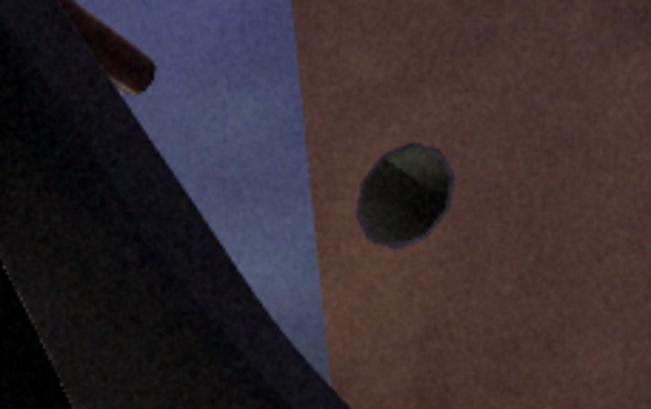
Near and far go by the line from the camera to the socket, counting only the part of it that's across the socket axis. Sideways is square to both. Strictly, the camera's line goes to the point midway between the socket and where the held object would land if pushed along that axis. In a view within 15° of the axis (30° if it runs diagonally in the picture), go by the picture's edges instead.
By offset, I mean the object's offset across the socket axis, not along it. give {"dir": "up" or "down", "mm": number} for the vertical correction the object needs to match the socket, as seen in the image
{"dir": "up", "mm": 3.7}

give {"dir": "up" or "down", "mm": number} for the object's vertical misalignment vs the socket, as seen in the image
{"dir": "down", "mm": 3.7}
